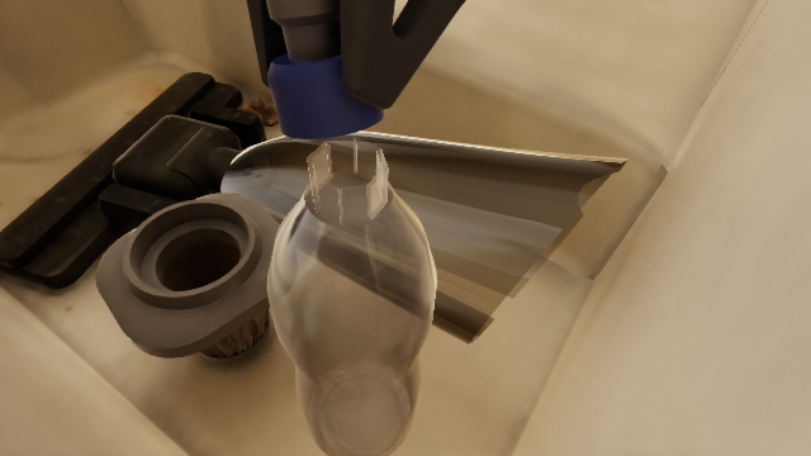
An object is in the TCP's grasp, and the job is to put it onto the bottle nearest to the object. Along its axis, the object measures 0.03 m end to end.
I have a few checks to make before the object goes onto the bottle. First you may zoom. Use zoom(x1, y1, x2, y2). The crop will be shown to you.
zoom(170, 0, 510, 340)
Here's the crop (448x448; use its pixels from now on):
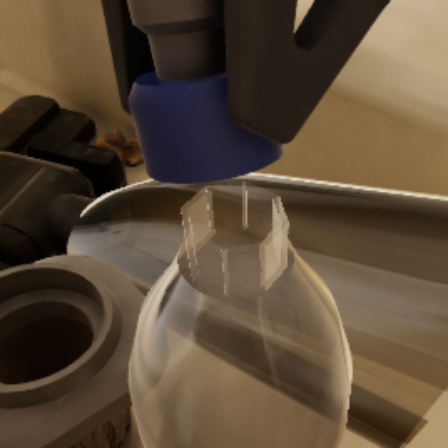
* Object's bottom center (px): (215, 158)
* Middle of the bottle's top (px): (234, 215)
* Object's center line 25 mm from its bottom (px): (187, 15)
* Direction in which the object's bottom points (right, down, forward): [0.11, 0.85, 0.51]
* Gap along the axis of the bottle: 7.9 mm
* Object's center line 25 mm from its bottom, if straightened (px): (205, 29)
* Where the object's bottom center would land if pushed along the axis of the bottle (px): (218, 191)
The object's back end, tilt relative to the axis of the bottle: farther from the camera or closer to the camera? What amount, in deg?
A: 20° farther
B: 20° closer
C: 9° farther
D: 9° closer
A
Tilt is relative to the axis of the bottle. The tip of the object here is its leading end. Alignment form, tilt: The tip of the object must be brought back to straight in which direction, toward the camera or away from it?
The tip must be brought back 20° away from the camera.
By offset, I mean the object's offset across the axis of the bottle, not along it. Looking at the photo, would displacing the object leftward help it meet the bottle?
No
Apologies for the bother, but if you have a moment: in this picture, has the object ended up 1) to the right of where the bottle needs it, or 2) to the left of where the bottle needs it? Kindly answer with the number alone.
2
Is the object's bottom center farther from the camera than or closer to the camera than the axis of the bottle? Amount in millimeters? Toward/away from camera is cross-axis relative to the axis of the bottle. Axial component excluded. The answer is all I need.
Farther, 7.4 mm
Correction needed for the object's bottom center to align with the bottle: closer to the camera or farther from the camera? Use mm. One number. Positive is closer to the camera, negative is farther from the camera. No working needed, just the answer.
7.4
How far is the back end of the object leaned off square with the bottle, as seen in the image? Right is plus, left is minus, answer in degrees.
-7°
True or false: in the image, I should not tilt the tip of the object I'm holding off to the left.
False
